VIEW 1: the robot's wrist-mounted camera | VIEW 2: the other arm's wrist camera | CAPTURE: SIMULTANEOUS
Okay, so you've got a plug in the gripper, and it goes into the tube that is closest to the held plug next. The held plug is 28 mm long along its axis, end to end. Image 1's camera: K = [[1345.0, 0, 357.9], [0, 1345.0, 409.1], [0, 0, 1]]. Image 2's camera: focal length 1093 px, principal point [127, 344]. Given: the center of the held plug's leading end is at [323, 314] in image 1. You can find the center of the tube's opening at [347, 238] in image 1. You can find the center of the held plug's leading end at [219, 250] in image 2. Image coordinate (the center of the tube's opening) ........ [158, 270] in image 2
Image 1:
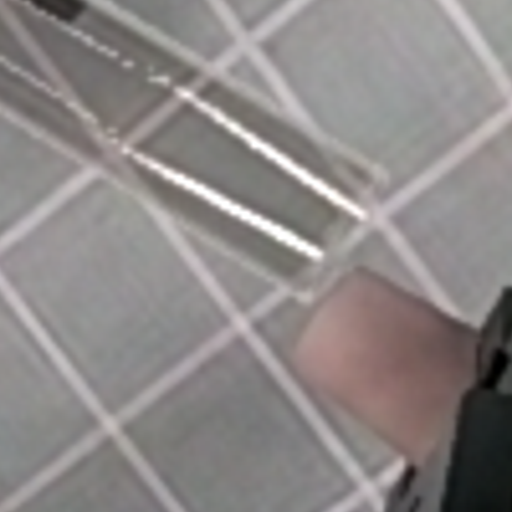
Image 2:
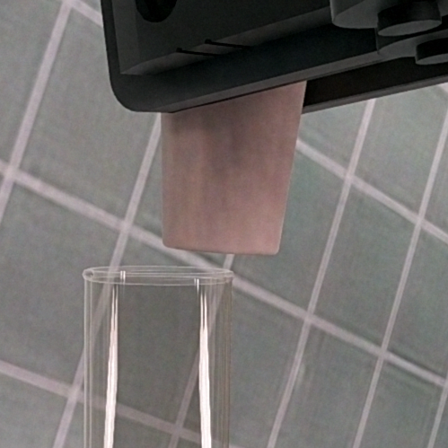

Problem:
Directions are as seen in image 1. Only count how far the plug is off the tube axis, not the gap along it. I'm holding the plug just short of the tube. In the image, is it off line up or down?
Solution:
down

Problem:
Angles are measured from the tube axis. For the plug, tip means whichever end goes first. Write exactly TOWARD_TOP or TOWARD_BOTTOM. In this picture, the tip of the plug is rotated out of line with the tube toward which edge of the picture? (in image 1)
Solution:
TOWARD_TOP

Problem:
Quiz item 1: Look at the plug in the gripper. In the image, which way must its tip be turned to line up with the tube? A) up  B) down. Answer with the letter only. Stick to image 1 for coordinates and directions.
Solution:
B

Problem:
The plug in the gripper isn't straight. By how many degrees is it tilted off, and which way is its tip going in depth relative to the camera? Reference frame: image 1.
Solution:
2.6°, tip away from the camera

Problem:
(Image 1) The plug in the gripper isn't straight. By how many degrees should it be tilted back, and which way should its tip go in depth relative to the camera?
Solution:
2.6°, tip toward the camera
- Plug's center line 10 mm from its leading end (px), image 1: [390, 359]
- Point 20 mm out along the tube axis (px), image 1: [485, 323]
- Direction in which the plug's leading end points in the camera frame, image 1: [-0.82, -0.56, 0.09]
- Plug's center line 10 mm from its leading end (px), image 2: [225, 174]
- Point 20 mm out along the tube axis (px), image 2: [160, 112]
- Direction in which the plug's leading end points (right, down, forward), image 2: [-0.06, 0.99, 0.14]
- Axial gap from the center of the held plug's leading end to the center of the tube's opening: 2 mm
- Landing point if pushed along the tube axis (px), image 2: [219, 269]
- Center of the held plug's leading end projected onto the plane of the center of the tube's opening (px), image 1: [307, 304]
